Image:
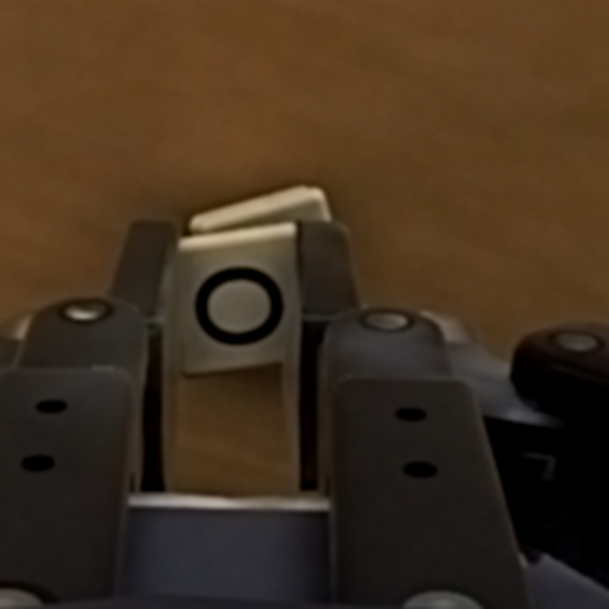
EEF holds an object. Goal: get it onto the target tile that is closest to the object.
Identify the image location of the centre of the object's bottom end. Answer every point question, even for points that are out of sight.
[238, 297]
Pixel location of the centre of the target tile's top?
[276, 269]
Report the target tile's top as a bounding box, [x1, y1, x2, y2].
[195, 191, 356, 344]
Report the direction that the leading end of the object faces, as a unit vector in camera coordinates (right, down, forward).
[0.05, -0.27, 0.96]
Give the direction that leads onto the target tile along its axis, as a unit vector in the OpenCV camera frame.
[0.05, -0.34, 0.94]
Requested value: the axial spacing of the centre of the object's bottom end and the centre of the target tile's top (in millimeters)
12.9
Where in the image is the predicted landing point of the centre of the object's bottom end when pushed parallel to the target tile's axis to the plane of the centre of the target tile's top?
[239, 267]
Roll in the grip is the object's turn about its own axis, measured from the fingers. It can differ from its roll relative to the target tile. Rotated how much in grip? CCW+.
+10°
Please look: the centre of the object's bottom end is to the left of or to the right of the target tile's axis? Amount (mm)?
5.3 mm left
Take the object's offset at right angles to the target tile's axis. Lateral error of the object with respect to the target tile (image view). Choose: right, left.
Left
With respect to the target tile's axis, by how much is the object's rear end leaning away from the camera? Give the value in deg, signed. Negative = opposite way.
-4
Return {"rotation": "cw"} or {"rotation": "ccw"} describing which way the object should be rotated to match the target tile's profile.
{"rotation": "ccw"}
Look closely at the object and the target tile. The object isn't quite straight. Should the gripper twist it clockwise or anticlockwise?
anticlockwise
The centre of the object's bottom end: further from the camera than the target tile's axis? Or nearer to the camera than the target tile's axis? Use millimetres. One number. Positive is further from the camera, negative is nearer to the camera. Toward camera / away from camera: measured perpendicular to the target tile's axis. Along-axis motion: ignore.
-0.4
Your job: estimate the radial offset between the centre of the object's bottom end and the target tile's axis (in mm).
5.3
